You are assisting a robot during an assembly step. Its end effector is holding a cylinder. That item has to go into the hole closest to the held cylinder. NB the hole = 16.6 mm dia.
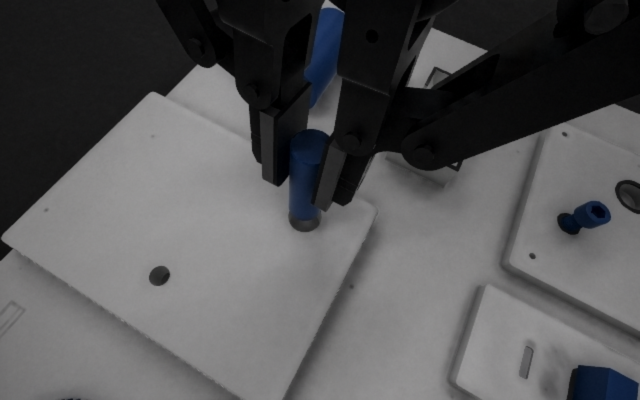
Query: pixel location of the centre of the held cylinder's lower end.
(304,206)
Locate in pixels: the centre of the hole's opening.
(304,216)
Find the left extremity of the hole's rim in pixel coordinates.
(288,215)
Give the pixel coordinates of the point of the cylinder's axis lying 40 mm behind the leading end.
(310,161)
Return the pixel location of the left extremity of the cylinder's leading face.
(288,205)
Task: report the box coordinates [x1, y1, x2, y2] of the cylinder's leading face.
[288, 191, 320, 221]
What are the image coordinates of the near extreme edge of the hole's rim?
(304,232)
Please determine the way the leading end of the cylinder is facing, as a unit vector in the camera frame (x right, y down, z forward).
[-0.10, 0.44, 0.89]
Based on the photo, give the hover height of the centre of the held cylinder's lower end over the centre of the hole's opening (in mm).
7.9 mm
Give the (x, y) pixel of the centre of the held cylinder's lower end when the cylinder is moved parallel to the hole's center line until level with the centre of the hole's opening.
(304,212)
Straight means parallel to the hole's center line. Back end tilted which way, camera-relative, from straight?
Away from the camera.
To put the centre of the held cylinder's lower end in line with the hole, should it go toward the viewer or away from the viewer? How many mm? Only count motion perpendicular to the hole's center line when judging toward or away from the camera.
toward, 2.3 mm
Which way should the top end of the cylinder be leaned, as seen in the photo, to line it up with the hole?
Left
